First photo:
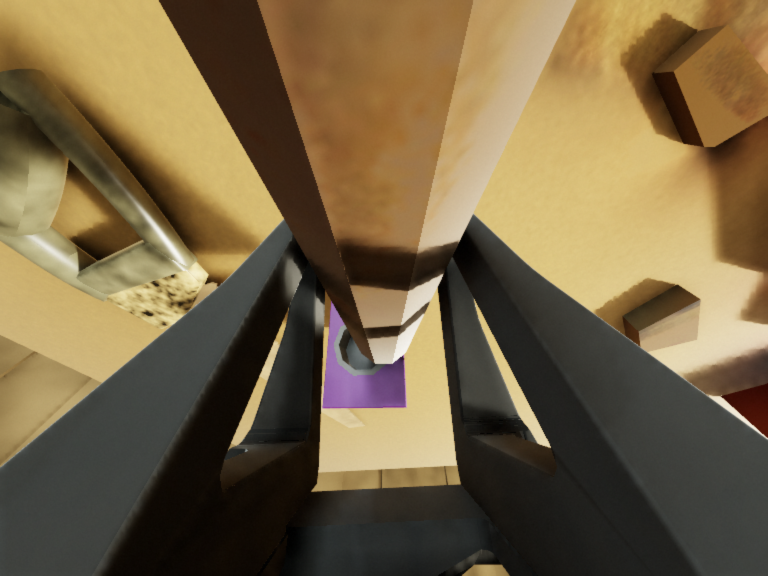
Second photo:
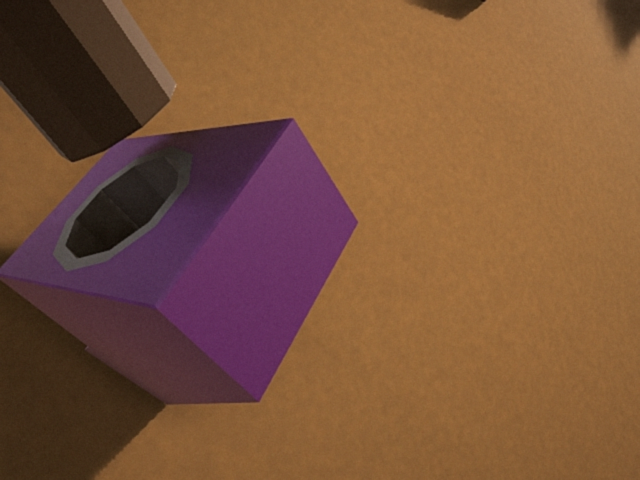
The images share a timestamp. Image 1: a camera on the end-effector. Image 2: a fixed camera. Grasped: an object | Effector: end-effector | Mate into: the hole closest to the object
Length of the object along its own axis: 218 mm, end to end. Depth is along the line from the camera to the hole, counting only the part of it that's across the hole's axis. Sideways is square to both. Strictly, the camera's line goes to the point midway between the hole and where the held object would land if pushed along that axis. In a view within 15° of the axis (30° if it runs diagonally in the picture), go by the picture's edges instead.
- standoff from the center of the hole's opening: 14.9 mm
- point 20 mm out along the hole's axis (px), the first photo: [358, 338]
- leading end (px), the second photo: [120, 121]
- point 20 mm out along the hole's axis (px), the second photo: [68, 148]
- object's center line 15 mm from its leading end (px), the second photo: [83, 72]

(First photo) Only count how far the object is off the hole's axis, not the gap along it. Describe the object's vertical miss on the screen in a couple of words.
Too far up

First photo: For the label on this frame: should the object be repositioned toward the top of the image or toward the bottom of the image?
Bottom

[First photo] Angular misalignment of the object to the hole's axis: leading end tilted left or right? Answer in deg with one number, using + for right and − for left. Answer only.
-5

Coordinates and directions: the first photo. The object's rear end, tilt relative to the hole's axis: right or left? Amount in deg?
5° right

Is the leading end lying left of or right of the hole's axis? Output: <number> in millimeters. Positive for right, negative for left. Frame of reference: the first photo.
16.2

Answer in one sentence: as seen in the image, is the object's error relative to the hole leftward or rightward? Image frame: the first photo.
Its error is rightward.
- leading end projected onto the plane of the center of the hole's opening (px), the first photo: [385, 342]
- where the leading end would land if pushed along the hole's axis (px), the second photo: [155, 162]
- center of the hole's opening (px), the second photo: [122, 204]
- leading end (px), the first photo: [383, 337]
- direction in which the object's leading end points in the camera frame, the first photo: [0.00, 0.42, 0.91]
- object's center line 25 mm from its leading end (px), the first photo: [382, 328]
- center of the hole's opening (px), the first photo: [363, 344]

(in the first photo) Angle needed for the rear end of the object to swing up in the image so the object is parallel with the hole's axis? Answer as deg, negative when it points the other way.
-1
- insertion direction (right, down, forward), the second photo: [0.46, 0.65, 0.60]
